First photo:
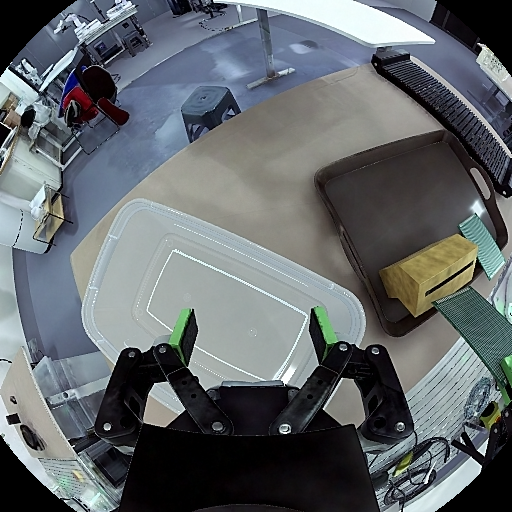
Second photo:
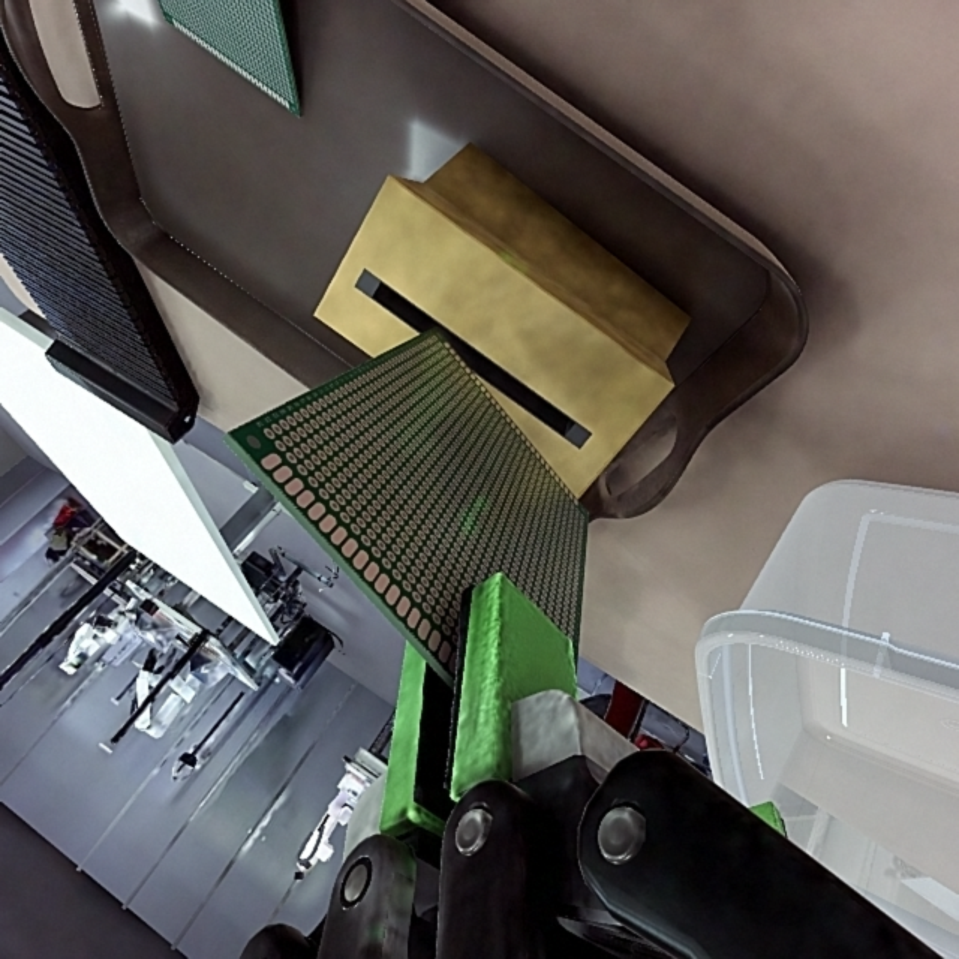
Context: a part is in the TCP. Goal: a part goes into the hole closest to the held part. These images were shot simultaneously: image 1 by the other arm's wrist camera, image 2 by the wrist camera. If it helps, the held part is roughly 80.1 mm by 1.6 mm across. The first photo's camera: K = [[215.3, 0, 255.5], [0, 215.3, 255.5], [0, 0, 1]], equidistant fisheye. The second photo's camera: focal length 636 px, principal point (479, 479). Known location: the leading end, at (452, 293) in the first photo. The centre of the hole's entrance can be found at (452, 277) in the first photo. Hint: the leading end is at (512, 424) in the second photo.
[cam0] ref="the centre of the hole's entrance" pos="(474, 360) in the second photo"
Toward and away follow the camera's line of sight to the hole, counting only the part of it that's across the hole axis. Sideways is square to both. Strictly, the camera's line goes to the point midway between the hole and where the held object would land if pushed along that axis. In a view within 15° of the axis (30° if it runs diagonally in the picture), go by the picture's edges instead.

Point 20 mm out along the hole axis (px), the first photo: (462, 286)
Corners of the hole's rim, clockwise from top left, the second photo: (380, 281), (575, 422), (564, 436), (371, 297)
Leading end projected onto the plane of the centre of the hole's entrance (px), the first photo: (440, 283)
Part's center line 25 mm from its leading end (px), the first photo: (466, 306)

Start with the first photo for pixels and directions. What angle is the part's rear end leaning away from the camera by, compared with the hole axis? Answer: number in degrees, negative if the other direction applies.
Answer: 1

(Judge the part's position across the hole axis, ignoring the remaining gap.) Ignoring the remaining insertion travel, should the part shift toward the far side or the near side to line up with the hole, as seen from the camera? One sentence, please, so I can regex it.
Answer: It should shift toward the far side.

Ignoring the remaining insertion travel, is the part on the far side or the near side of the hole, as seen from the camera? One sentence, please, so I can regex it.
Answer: It is on the near side.
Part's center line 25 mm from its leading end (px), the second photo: (500, 447)
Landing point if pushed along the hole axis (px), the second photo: (521, 406)

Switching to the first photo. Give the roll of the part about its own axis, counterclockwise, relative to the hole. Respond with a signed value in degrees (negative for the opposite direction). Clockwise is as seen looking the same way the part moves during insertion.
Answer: -15

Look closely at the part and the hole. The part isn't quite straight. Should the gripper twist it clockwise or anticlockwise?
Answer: anticlockwise
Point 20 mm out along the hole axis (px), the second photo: (462, 372)

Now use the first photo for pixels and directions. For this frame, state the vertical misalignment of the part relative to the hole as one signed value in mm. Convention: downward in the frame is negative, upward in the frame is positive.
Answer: -14.6 mm
